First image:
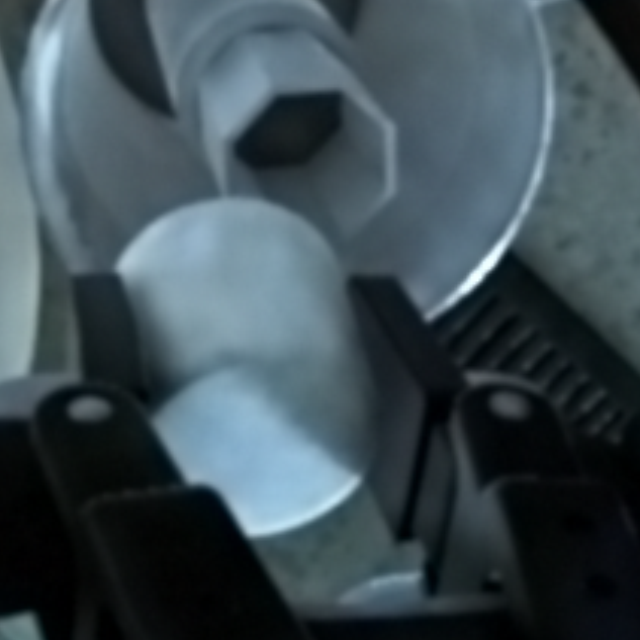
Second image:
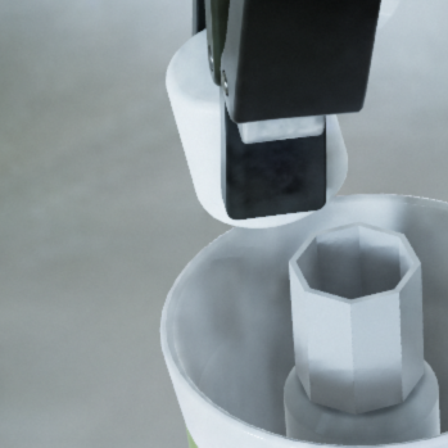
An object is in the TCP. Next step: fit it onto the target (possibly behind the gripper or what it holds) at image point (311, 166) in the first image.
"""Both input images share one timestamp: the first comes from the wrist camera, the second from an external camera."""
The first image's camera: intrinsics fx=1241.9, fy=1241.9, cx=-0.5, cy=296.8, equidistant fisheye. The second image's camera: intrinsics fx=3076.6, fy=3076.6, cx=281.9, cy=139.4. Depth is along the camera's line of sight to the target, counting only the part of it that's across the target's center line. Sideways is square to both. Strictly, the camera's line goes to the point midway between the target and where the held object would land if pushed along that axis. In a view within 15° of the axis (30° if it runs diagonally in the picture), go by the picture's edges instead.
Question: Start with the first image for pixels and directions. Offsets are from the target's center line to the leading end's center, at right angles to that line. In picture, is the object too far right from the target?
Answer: No
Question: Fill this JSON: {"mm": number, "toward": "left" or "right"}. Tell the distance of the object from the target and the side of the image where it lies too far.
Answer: {"mm": 19.5, "toward": "left"}
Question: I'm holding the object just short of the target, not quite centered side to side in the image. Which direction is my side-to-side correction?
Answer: Rightward.
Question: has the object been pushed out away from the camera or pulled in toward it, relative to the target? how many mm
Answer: pushed out away from the camera, 7.0 mm
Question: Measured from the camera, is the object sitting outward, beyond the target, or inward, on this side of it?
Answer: Outward
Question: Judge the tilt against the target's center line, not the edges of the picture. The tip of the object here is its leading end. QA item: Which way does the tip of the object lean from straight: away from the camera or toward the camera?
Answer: The tip leans 9° toward the camera.
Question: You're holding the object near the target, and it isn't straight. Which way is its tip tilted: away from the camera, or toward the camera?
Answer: toward
